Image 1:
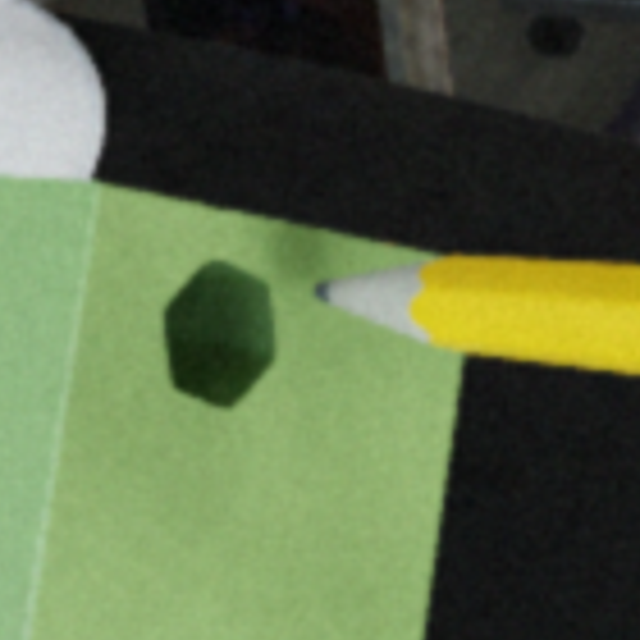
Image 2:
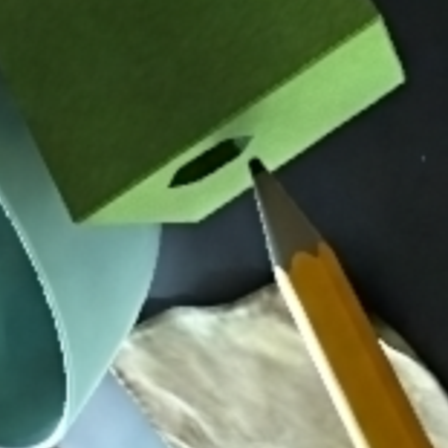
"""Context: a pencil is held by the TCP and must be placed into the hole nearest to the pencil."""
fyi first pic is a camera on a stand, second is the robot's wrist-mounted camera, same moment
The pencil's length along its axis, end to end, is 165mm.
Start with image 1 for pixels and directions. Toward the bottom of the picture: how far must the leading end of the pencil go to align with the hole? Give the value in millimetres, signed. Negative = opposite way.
5.3
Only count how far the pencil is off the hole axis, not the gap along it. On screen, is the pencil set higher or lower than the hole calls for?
higher
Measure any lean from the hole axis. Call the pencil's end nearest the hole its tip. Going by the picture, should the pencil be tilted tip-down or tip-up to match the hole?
tip-up
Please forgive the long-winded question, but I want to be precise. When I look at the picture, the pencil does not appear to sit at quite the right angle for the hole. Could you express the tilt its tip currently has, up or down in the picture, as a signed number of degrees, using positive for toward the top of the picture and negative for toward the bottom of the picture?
-2°
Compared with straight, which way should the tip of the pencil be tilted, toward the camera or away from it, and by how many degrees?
Toward the camera, 4°
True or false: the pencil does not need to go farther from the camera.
True
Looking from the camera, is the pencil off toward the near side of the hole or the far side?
Far side
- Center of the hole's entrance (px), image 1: (220, 334)
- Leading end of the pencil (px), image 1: (318, 290)
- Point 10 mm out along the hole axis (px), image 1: (305, 350)
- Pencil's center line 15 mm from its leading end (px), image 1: (454, 303)
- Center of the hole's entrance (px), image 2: (211, 161)
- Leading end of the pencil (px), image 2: (252, 158)
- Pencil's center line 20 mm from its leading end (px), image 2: (322, 300)
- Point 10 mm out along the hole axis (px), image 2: (246, 222)
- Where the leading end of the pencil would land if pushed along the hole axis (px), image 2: (236, 132)
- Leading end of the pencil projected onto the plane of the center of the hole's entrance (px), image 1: (282, 285)
